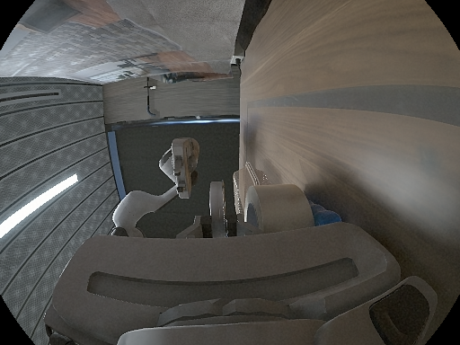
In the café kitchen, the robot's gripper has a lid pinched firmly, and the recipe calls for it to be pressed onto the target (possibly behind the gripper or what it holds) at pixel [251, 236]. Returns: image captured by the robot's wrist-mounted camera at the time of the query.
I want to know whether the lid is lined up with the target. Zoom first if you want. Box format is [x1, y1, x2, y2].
[120, 80, 360, 320]
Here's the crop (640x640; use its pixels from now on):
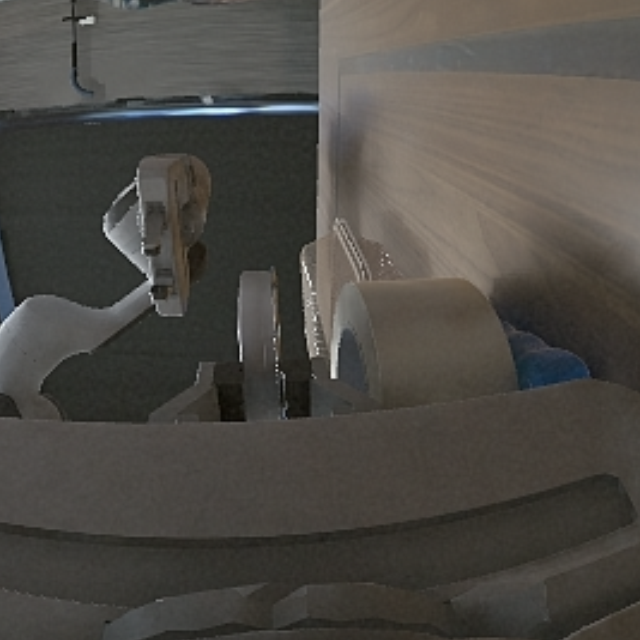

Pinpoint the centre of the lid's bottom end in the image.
(279, 368)

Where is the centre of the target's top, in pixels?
(349, 416)

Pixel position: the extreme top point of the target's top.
(341, 284)

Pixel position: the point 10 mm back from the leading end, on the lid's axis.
(256, 369)

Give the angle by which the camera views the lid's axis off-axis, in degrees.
88 degrees

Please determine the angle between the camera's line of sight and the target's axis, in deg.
80 degrees

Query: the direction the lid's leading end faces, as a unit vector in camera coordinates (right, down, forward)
[1.00, -0.04, 0.07]

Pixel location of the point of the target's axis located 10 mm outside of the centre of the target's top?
(326, 418)

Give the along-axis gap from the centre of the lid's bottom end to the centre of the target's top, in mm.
28.9 mm

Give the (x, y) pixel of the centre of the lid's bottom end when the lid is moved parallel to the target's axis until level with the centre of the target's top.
(347, 365)
